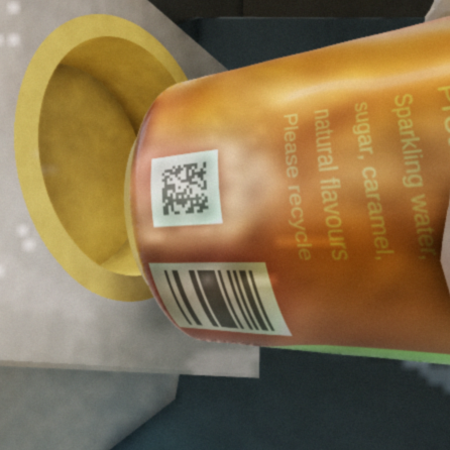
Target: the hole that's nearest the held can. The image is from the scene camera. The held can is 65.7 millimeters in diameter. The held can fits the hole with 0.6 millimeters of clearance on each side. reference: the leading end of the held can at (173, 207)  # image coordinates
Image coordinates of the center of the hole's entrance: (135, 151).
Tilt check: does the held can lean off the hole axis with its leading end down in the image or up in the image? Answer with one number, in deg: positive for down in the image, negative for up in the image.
-1
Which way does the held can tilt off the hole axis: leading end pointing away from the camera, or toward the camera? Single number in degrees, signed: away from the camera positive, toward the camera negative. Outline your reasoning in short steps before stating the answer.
If it were straight, the held can would be seen about 53° from end-on
It's seen about 61° from end-on
Its tail end leans 61 - 53 = 8° away from the camera, so its leading end points toward the camera
Final answer: -8
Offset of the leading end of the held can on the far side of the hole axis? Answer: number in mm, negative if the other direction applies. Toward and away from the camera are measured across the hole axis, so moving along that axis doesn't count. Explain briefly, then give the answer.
Leading end at (173, 207), hole at (135, 151)
Gap along the axis ≈ 6.8 mm
Pushed straight in, it lands at (154, 209)
Its miss has a component of 9.3 px away from the camera
Scale that way ≈ 2.28 px/mm
Offset = 9.3 / 2.28 = 4.1 mm
Final answer: 4.1
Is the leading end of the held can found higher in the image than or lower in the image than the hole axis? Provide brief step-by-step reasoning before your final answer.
Leading end at (173, 207), hole at (135, 151)
Gap along the axis ≈ 6.8 mm
Pushed straight in, it lands at (154, 209)
Its miss has a component of 59.6 px down in the image
Scale that way ≈ 3.55 px/mm
Offset = 59.6 / 3.55 = 16.8 mm
Final answer: Lower
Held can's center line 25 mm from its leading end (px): (262, 200)
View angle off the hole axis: 49 degrees
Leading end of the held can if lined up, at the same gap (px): (154, 148)
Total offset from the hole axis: 17.3 mm
